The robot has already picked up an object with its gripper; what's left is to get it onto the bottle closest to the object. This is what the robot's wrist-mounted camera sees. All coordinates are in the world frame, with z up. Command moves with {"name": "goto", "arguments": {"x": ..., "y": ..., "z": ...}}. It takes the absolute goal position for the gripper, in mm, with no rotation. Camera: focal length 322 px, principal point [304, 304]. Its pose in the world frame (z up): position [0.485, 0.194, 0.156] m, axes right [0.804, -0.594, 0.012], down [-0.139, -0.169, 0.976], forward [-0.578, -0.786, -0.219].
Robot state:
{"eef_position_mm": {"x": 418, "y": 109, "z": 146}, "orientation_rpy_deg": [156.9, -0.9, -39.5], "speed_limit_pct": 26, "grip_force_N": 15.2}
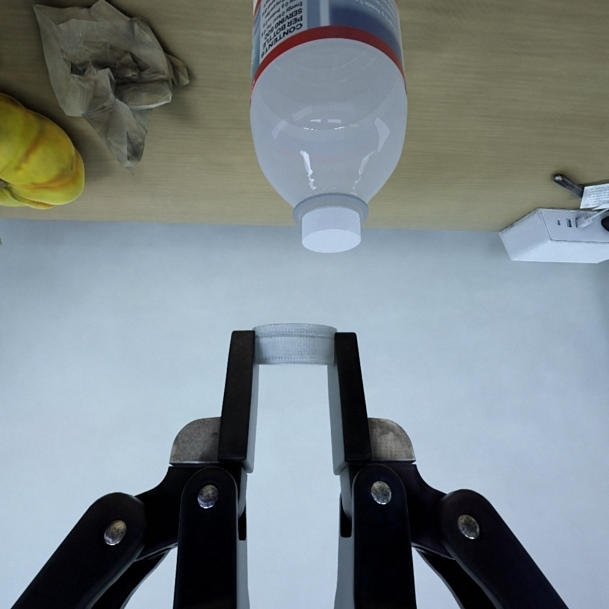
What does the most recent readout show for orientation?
[156.9, -0.9, -39.5]
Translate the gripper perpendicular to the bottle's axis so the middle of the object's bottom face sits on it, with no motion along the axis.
{"name": "goto", "arguments": {"x": 424, "y": 94, "z": 146}}
